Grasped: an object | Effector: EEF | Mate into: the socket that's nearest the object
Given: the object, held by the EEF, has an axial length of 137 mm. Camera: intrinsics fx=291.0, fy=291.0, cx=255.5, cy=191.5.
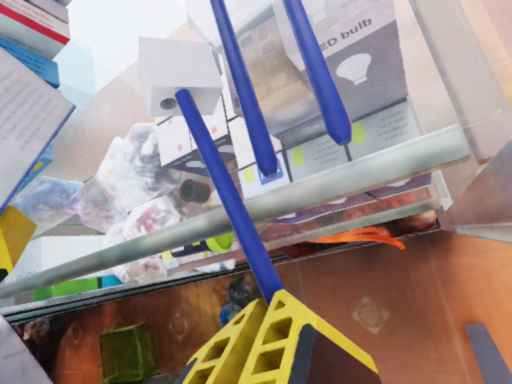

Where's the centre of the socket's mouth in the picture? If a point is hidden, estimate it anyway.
(168, 104)

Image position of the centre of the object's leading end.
(181, 94)

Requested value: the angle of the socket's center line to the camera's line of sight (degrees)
52

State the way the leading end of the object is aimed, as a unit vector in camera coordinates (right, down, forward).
[-0.43, -0.89, 0.17]

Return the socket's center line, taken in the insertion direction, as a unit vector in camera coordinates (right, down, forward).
[-0.31, -0.90, 0.30]

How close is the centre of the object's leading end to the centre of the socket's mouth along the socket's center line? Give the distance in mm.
2.0 mm

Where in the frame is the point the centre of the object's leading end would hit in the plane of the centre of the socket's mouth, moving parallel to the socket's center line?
(181, 90)

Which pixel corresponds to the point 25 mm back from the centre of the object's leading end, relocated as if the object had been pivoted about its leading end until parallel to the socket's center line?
(194, 135)

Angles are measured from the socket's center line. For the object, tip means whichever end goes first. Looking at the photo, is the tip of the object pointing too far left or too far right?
It's pointing too far left.

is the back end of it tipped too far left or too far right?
right

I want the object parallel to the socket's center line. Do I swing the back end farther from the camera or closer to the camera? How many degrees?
6° closer

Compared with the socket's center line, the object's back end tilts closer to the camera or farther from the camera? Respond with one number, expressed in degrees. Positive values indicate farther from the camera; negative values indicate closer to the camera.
6

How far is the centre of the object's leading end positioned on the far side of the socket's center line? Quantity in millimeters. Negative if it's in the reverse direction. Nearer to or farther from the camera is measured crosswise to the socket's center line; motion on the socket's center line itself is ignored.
-8.0

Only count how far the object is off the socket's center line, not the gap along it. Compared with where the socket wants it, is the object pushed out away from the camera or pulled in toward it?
Pulled in
